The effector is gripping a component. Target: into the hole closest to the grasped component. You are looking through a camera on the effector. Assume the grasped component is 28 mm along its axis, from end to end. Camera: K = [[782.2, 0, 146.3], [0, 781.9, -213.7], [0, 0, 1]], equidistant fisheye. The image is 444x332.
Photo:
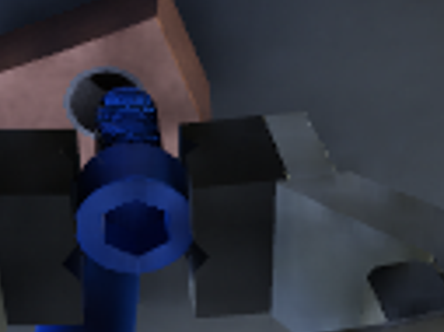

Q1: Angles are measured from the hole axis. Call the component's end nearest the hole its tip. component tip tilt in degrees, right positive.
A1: -6
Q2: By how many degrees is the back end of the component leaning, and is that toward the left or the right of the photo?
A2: 6°, toward the right.
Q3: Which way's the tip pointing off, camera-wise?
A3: Toward the camera.
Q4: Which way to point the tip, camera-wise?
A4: Away from the camera.
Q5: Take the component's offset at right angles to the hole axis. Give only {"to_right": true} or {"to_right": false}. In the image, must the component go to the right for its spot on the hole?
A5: {"to_right": false}
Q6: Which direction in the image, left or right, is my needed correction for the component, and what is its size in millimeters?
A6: Left, 2.9 mm
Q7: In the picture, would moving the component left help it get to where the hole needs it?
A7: Yes
